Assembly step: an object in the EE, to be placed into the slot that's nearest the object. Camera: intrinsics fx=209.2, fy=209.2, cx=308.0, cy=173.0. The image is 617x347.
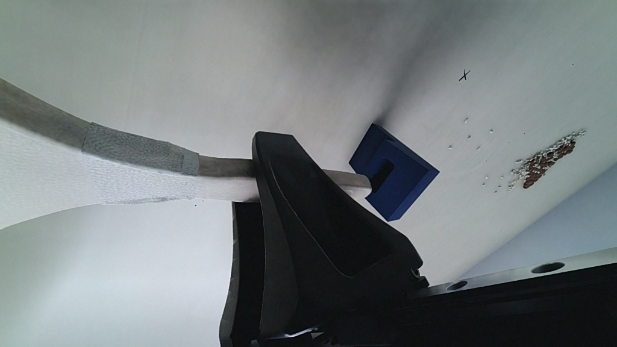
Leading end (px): (363, 191)
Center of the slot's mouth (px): (378, 175)
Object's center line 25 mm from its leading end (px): (336, 188)
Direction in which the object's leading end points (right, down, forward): [0.81, 0.11, 0.58]
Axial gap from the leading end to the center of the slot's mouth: 12.7 mm
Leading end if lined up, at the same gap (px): (368, 175)
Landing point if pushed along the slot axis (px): (374, 190)

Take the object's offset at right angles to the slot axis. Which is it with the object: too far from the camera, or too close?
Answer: Too far from the camera, 3.7 mm.

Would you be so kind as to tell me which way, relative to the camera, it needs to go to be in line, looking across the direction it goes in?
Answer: Toward the camera

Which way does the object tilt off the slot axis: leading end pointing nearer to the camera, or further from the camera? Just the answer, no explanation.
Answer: Nearer

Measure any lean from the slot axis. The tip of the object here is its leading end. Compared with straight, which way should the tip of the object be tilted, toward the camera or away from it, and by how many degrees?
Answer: Away from the camera, 3°

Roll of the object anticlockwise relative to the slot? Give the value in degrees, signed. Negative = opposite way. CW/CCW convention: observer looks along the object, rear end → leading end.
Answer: -20

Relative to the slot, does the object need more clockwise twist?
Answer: No.
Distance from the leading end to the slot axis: 11.3 mm
